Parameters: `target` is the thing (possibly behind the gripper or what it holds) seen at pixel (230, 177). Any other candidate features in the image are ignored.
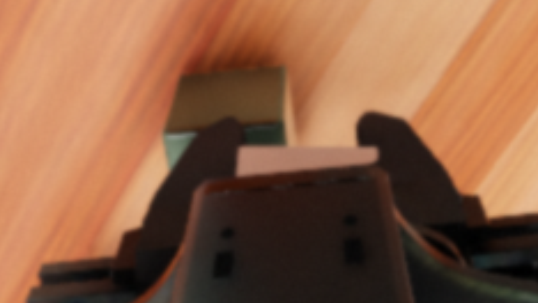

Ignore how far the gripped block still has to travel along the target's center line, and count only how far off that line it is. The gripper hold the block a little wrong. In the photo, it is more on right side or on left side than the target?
Right side
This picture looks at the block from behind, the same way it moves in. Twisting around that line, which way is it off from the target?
Clockwise.
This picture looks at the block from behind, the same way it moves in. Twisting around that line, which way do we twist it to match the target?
Counterclockwise.
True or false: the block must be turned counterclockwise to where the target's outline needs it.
True
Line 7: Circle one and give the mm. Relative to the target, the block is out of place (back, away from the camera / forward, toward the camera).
Forward, toward the camera, 9.4 mm
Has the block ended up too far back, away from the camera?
No
